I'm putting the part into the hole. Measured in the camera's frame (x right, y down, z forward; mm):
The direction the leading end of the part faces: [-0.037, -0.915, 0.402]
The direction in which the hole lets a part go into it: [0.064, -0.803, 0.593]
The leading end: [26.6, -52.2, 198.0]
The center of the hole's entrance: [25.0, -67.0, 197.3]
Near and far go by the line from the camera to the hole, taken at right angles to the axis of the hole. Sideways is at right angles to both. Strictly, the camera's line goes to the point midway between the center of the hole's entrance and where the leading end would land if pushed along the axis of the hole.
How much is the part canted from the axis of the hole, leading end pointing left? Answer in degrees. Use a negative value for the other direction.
4.1
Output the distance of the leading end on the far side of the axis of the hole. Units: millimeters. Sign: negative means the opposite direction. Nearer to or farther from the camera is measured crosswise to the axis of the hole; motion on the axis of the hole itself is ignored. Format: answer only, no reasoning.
9.5
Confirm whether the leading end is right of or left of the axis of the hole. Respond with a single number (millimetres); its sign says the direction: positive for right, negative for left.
1.1
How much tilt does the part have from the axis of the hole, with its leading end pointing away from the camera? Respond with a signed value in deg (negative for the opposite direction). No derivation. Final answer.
-13.4
